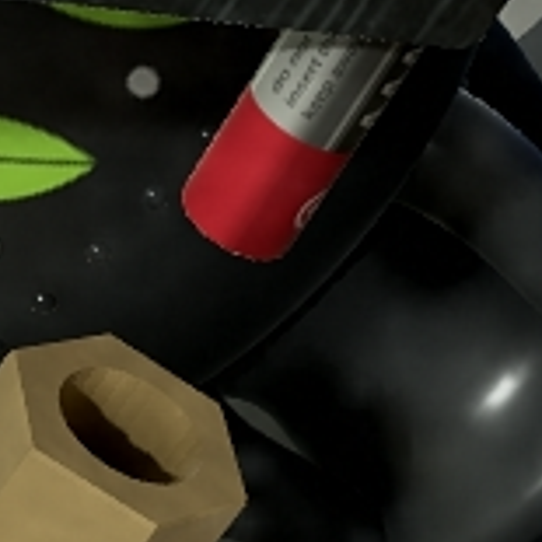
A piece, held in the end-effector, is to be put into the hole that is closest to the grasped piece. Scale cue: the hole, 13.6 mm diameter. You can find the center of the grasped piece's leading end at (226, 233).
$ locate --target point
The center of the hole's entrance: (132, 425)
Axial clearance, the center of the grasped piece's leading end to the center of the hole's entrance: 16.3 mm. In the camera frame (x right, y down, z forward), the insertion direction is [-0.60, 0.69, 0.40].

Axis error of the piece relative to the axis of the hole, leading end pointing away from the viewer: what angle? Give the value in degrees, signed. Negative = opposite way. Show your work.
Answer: If it were straight, the piece would be seen about 61° from end-on
It's seen about 61° from end-on
Its back end leans 61 - 61 = 0°
Answer: 0

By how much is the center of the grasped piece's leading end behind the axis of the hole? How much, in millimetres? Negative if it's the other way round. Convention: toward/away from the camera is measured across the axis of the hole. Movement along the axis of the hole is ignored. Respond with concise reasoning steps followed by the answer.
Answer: Leading end at (226, 233), hole at (132, 425)
Gap along the axis ≈ 16.3 mm
Pushed straight in, it lands at (132, 363)
Its miss has a component of 51.6 px away from the viewer
Scale that way ≈ 6.46 px/mm
Offset = 51.6 / 6.46 = 8.0 mm
Answer: 8.0

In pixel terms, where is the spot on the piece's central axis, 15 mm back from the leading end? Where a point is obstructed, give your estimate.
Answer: (312, 101)

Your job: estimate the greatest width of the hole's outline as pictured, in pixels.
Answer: 161 px

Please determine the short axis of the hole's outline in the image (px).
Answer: 91 px

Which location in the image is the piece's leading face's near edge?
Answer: (209, 256)

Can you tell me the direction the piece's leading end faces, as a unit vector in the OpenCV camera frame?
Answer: [-0.57, 0.71, 0.41]

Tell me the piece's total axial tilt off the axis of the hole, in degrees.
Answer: 2 degrees
